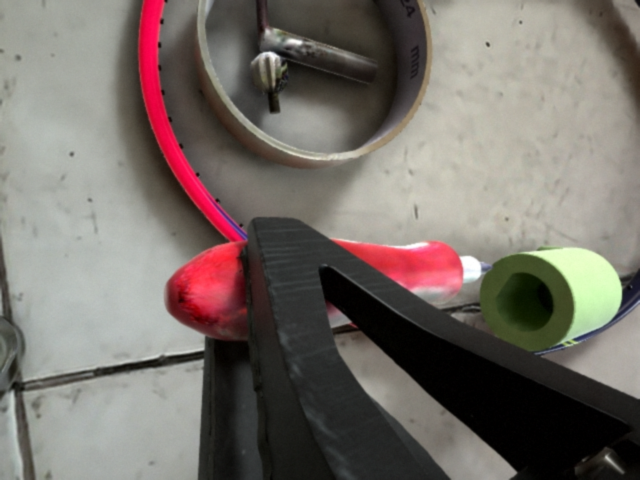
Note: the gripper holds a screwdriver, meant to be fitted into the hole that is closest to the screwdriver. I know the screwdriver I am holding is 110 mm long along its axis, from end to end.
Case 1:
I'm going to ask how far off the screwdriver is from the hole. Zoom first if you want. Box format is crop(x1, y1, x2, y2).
crop(330, 90, 600, 360)
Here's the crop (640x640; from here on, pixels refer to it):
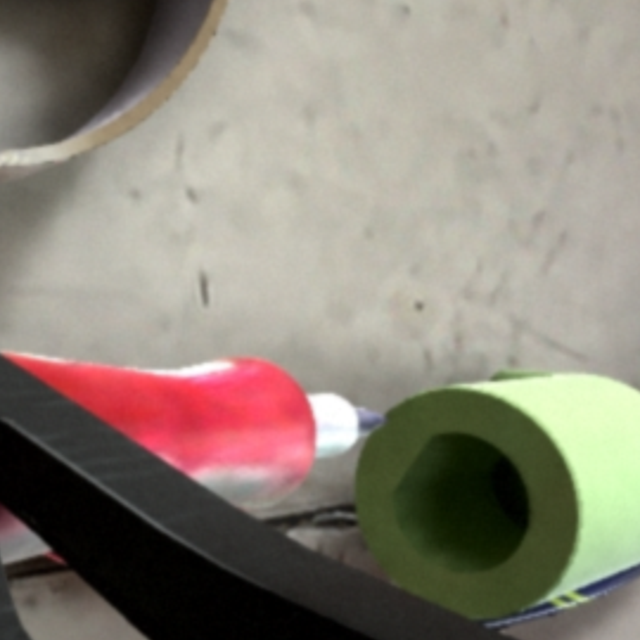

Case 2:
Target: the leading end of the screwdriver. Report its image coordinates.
(390, 419)

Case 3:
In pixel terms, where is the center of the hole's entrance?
(457, 502)

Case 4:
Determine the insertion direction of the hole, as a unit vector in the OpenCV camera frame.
[0.76, -0.03, 0.65]

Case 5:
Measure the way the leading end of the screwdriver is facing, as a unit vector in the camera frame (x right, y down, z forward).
[0.76, -0.01, 0.65]

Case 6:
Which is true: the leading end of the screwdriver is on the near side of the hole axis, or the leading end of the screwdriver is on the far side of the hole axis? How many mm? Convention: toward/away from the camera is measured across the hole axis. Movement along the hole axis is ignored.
Near side, 4.6 mm

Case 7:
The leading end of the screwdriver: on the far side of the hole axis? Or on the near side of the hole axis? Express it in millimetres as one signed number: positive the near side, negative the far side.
4.6

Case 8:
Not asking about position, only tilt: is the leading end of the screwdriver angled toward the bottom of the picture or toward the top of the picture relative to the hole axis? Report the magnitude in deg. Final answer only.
Down, 1°

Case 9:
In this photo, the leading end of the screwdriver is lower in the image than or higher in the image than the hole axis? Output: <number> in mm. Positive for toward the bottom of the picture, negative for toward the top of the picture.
-13.4
